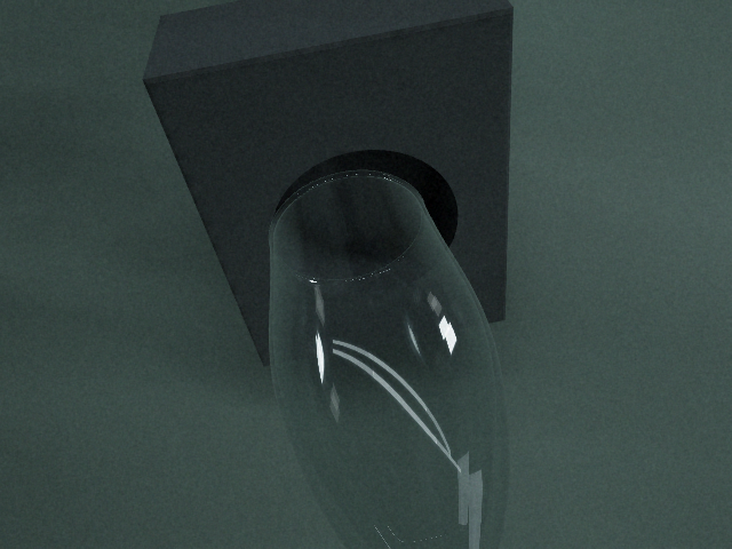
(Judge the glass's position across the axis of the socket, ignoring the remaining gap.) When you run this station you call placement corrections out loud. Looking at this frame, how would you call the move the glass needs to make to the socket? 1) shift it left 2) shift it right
2

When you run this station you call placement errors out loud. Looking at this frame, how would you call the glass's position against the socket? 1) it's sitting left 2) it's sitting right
1

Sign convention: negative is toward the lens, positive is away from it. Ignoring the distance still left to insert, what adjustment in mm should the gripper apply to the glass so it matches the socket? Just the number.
5.2

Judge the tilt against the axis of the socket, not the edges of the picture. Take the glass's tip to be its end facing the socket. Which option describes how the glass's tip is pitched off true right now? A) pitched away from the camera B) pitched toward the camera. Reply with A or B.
B

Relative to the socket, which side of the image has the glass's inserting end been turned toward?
Left
